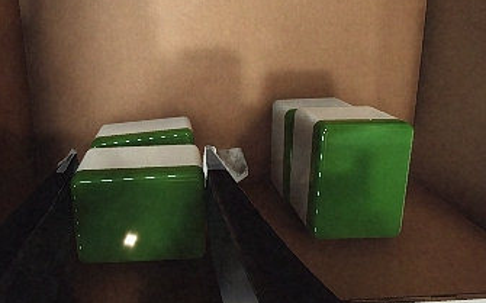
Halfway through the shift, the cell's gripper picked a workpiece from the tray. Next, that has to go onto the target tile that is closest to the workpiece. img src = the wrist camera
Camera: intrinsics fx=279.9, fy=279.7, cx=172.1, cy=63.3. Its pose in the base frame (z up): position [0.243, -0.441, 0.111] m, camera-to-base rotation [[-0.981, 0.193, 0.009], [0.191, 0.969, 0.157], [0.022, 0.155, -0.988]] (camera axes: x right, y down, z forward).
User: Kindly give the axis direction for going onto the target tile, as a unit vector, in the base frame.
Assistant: [0.00, 0.00, -1.00]
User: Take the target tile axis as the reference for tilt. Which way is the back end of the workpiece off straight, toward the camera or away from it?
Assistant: Away from the camera, by 3°.
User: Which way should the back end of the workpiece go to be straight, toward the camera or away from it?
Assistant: Toward the camera, by 3°.
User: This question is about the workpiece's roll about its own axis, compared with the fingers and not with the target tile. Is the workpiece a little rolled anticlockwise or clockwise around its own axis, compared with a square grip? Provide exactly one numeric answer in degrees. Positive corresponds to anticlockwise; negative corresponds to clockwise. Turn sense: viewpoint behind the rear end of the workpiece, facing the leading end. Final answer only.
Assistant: 0
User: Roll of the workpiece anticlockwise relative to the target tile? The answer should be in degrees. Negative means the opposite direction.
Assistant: -3
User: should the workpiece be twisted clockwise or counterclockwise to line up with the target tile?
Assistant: counterclockwise
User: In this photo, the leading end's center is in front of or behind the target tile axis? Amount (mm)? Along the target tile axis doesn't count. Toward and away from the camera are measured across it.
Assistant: 0 mm
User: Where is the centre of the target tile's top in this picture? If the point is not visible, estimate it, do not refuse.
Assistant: [145, 174]
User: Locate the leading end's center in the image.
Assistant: [144, 181]
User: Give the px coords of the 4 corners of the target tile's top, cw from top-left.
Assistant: [89, 143], [193, 132], [199, 203], [99, 213]
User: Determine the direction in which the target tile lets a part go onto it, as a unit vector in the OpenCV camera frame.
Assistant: [-0.02, -0.16, 0.99]
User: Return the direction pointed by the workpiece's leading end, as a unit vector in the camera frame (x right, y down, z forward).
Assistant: [-0.02, -0.20, 0.98]
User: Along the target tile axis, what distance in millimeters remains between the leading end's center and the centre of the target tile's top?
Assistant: 6 mm
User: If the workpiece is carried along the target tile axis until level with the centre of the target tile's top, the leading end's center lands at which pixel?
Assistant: [145, 173]
